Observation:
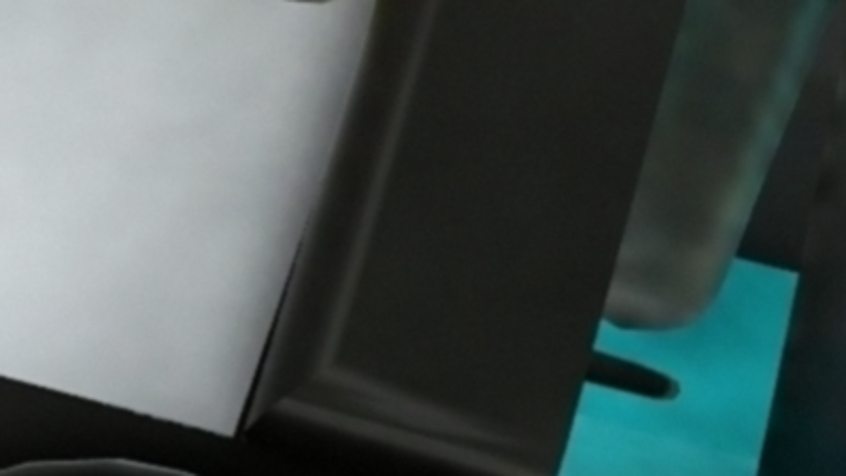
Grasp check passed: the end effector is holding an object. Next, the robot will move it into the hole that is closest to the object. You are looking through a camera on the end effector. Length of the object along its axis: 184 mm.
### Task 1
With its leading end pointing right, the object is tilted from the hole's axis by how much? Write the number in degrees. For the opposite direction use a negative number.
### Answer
-1
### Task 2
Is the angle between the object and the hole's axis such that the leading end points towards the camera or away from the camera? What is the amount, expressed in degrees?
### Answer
Away, 5 deg
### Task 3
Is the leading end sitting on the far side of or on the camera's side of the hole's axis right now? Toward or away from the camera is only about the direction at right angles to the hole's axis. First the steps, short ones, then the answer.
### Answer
Leading end at (602, 314), hole at (584, 364)
Gap along the axis ≈ 18.3 mm
Pushed straight in, it lands at (584, 389)
Its miss has a component of 24.0 px towards the camera
Scale that way ≈ 10.43 px/mm
Offset = 24.0 / 10.43 = 2.3 mm
Answer: Camera's side
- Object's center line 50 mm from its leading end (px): (693, 47)
